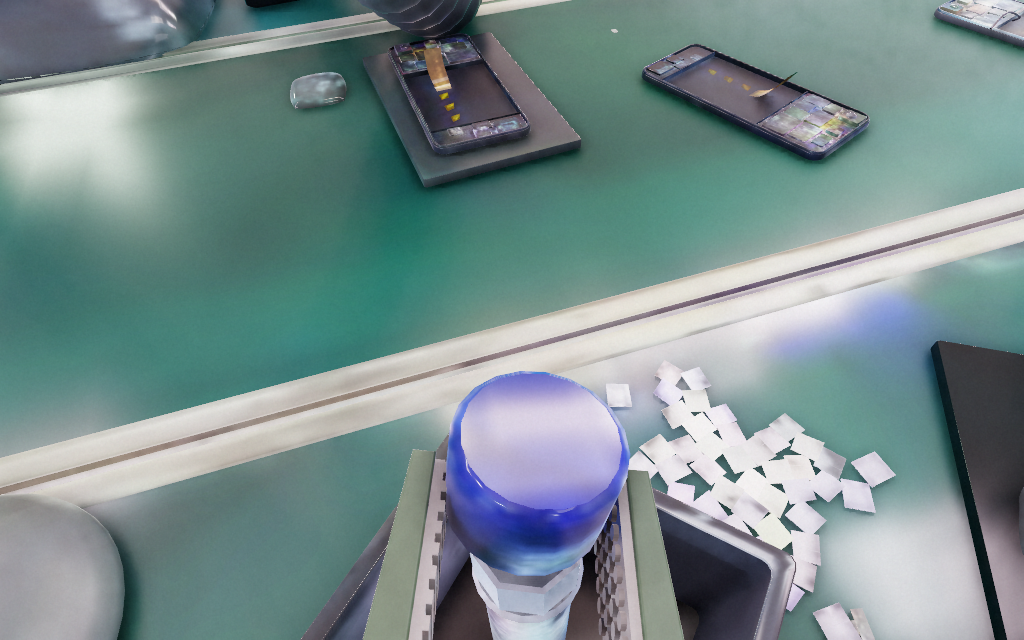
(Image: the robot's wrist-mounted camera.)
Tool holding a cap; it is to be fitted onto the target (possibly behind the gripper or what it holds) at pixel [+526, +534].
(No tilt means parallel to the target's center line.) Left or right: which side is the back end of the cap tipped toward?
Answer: Right
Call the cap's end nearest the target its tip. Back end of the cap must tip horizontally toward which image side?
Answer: Left
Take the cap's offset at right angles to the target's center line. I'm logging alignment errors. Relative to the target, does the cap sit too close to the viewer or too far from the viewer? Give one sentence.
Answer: It sits too close to the viewer.
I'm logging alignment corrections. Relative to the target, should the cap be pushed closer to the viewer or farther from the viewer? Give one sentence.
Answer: It should be pushed farther from the viewer.
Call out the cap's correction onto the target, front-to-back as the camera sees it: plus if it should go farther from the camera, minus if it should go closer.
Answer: +1.9 mm
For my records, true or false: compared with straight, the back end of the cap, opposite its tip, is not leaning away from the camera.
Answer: False
